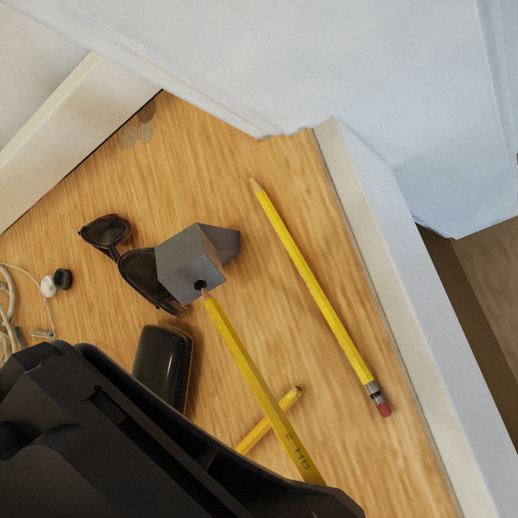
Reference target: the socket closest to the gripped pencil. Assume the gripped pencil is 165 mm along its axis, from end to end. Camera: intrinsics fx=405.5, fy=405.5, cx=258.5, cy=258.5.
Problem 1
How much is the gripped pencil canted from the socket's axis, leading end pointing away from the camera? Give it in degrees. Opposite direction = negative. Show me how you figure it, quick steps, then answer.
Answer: If it were straight, the gripped pencil would be seen about 38° from end-on
It's seen about 43° from end-on
Its tail end leans 43 - 38 = 5° farther from the camera, so its leading end points closer to the camera
Final answer: -5
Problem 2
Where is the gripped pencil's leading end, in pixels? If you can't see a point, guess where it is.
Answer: (201, 287)
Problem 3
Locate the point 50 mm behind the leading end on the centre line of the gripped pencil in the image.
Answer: (235, 346)
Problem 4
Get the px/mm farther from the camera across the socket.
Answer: 1.3
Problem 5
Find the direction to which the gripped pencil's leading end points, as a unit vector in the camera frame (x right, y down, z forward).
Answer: [-0.44, -0.54, 0.71]
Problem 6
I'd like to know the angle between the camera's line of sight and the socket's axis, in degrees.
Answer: 38°
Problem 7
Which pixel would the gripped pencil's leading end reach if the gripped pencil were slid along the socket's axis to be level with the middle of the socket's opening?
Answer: (201, 285)
